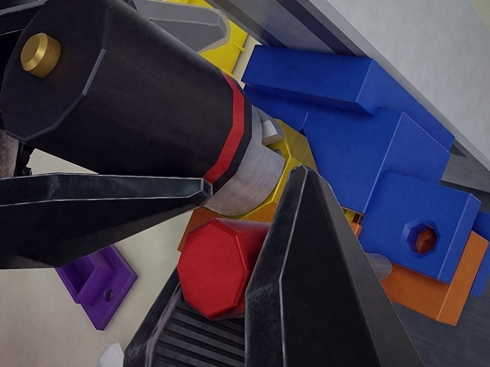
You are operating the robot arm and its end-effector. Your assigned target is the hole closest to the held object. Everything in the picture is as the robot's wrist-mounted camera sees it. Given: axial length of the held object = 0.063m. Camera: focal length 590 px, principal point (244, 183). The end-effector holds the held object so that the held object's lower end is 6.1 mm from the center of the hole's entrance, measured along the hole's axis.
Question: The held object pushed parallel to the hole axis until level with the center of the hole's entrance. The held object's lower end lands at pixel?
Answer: (398, 271)

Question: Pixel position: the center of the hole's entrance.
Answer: (419, 237)

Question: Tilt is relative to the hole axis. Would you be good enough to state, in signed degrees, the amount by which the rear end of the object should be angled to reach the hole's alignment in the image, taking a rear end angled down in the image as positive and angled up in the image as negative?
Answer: -10°

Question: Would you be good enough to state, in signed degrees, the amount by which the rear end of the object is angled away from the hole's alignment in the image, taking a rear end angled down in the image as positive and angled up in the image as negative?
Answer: +10°

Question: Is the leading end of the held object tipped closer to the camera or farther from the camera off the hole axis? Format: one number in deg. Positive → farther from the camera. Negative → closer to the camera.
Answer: 4

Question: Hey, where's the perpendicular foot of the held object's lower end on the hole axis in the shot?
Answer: (409, 232)

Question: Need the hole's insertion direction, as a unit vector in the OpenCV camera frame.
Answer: [0.62, 0.28, 0.73]

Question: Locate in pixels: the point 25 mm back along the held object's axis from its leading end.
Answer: (333, 267)

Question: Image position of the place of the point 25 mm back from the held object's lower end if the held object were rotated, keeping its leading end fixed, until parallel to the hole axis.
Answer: (334, 246)

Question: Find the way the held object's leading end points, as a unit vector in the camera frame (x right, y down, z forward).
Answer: [0.63, 0.11, 0.77]

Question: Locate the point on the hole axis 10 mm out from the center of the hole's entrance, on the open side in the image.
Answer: (402, 228)

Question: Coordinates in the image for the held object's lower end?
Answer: (387, 267)

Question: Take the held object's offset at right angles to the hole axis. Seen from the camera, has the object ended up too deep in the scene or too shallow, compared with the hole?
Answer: Too deep
